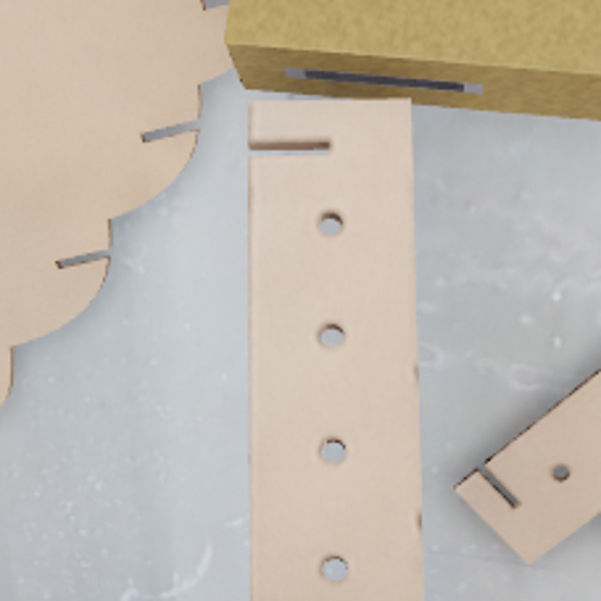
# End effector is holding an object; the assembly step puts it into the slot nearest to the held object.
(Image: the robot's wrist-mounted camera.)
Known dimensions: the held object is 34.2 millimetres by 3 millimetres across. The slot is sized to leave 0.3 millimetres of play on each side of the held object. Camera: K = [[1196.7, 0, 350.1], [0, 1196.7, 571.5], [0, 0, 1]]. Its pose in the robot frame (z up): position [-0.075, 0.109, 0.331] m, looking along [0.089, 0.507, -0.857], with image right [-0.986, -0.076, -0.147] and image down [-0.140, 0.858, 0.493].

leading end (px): (329, 103)
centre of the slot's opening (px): (383, 80)
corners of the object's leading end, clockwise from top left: (247, 101), (410, 98), (410, 106), (248, 109)
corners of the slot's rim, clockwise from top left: (302, 69), (463, 83), (464, 91), (305, 77)
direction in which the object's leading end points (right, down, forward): [-0.02, -0.99, 0.15]
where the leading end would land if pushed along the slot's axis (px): (335, 64)
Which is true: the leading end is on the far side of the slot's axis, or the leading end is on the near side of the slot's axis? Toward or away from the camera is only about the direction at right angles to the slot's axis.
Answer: near side
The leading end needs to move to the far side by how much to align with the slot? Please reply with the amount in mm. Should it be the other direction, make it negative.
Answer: 4
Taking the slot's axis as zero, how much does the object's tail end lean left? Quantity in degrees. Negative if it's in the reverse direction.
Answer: -9
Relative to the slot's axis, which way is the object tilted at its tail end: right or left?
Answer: right
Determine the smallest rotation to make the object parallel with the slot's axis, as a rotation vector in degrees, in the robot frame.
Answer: [-4, 5, -8]
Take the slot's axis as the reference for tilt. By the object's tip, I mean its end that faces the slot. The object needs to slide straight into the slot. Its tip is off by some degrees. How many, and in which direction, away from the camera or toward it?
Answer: 6 degrees, away from the camera.
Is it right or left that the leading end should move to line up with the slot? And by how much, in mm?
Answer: right, 11 mm
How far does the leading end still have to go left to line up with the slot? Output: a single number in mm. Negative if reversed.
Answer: -11
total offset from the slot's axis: 11 mm
